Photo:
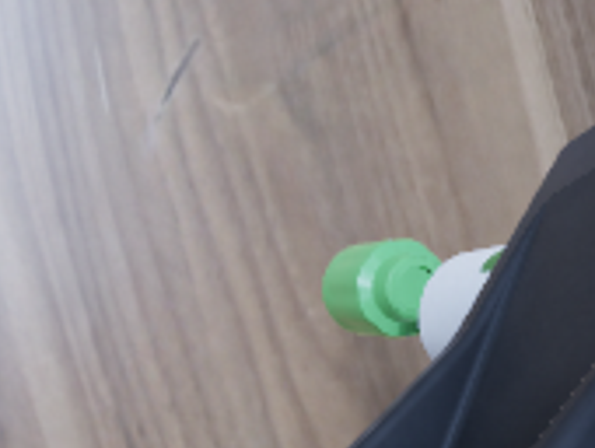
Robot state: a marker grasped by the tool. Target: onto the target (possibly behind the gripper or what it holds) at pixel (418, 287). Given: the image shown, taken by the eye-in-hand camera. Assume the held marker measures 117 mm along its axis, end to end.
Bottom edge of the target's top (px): [418, 320]
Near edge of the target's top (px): [386, 287]
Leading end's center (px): [478, 318]
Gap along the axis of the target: 30.6 mm

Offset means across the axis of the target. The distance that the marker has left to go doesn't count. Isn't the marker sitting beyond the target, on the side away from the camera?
No

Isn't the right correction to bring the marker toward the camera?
No
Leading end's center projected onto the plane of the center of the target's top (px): [396, 314]
